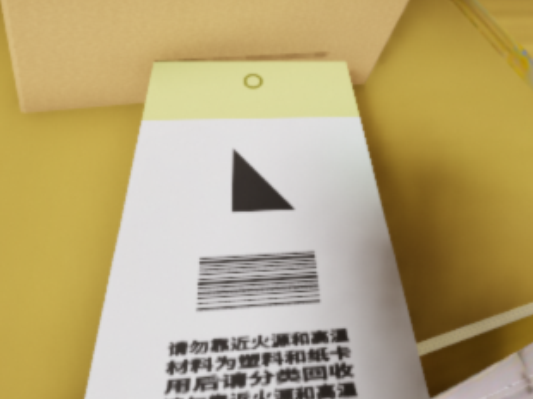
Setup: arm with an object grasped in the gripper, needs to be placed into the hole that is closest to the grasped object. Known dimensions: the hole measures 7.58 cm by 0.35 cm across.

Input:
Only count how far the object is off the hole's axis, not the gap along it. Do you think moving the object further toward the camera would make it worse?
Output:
Yes

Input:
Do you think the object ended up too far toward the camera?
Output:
Yes

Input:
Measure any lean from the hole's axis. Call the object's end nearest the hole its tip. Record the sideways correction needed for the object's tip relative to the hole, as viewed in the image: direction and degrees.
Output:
Left, 12°

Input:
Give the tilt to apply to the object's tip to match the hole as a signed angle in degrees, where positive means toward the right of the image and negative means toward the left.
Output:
-12°

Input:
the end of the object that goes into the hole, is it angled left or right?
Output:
right

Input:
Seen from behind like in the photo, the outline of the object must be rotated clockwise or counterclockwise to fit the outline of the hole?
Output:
clockwise

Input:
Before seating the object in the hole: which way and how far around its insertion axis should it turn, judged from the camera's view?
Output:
clockwise 9°

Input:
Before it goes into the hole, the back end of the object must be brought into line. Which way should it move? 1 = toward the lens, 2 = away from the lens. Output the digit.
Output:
2
